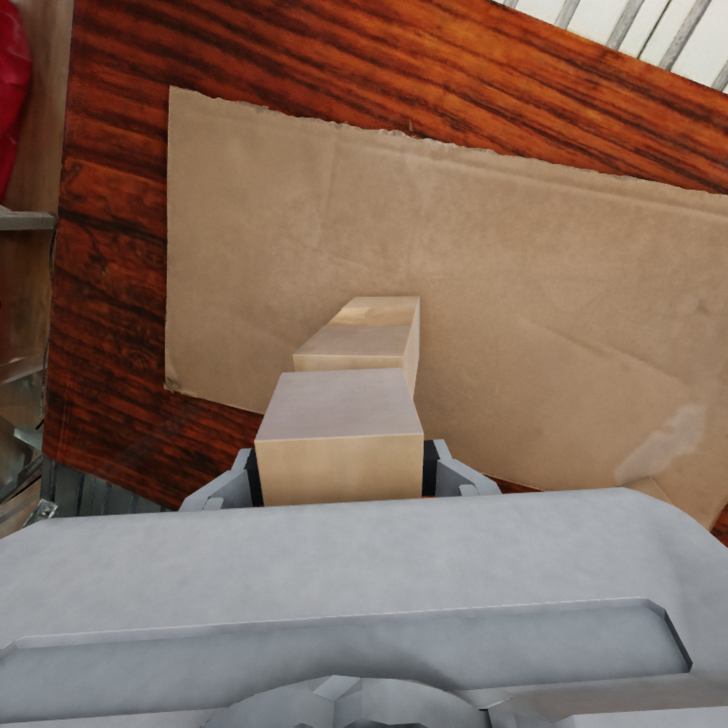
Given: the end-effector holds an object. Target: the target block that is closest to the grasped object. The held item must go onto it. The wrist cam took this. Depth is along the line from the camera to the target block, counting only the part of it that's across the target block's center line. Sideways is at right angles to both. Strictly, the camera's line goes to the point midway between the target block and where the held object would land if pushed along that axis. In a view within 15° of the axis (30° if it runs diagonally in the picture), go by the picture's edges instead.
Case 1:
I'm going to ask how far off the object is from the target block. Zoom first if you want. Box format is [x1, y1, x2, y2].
[200, 290, 440, 530]
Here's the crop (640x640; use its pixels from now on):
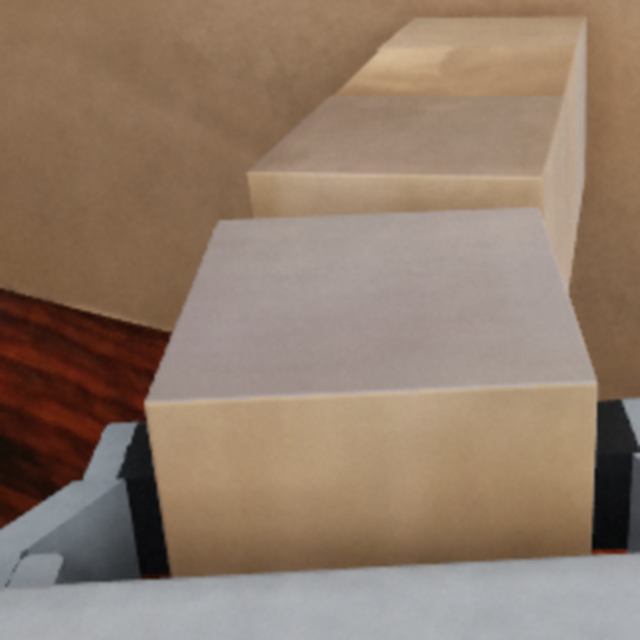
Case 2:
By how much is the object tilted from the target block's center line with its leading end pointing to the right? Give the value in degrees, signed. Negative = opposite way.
-12
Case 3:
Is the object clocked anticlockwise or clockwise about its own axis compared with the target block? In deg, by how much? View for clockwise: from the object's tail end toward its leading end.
clockwise, 1 deg
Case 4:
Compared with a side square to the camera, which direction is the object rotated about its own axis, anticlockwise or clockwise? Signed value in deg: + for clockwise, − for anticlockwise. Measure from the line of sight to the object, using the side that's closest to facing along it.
-4
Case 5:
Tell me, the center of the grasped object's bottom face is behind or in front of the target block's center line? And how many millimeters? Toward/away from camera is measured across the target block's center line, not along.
behind, 4 mm
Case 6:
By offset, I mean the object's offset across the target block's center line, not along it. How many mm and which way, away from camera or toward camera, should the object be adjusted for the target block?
4 mm toward the camera.
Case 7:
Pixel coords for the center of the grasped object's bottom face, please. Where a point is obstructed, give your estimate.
[386, 357]
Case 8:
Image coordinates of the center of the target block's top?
[399, 319]
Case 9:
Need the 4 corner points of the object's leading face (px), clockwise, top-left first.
[216, 217], [539, 205], [535, 482], [248, 494]
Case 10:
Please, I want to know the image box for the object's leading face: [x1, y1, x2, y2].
[216, 205, 539, 494]
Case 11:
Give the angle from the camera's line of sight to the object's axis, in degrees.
31 deg
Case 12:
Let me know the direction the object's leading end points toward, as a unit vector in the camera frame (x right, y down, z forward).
[-0.03, -0.38, 0.93]
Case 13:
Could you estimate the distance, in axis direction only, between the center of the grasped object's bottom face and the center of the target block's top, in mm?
9 mm
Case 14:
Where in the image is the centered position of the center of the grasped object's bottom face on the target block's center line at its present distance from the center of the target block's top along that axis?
[389, 341]
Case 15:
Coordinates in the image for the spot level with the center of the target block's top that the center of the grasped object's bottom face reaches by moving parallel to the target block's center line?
[396, 335]
